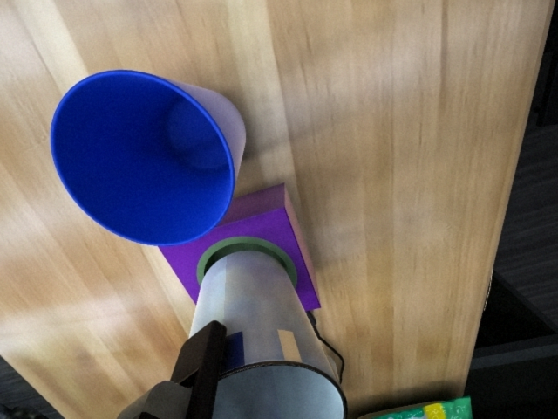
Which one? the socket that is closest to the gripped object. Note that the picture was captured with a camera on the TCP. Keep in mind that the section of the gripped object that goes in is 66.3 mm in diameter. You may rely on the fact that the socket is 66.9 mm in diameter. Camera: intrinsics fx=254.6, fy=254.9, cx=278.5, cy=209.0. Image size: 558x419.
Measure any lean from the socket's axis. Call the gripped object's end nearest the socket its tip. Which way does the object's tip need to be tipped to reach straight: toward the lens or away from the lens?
Toward the lens, by 12°.
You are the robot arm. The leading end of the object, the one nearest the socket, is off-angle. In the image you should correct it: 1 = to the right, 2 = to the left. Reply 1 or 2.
1
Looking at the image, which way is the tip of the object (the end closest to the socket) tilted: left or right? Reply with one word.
left
